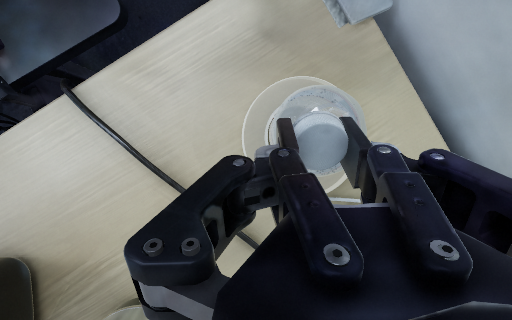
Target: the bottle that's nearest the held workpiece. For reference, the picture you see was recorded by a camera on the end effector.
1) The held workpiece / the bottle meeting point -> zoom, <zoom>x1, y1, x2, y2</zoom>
<zoom>230, 60, 370, 200</zoom>
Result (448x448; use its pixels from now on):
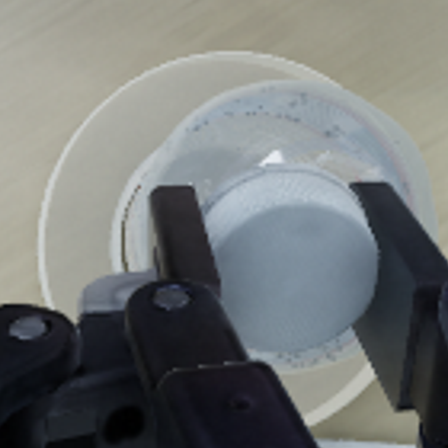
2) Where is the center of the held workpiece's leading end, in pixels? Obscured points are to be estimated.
(276, 244)
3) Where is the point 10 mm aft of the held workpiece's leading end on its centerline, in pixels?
(288, 274)
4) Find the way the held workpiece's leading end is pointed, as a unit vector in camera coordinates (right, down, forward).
[-0.02, -0.53, 0.85]
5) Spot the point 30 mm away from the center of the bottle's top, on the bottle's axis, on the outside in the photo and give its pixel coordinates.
(381, 211)
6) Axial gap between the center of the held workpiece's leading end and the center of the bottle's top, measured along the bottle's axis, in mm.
Unclear when looking along the axis: probably 3 to 22 mm. A side view would help.
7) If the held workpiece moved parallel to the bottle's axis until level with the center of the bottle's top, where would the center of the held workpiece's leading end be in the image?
(263, 245)
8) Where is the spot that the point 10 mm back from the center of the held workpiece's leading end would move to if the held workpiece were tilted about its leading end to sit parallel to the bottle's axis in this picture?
(287, 243)
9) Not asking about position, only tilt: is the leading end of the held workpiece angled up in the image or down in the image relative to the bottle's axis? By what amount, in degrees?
Up, 28 deg
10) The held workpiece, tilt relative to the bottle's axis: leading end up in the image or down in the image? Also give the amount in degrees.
Up, 28 deg
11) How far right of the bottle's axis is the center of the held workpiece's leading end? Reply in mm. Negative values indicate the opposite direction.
-12.0
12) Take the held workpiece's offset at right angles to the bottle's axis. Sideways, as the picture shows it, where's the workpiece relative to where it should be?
Too far left
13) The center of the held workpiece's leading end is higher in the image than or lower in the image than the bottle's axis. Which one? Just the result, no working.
Lower
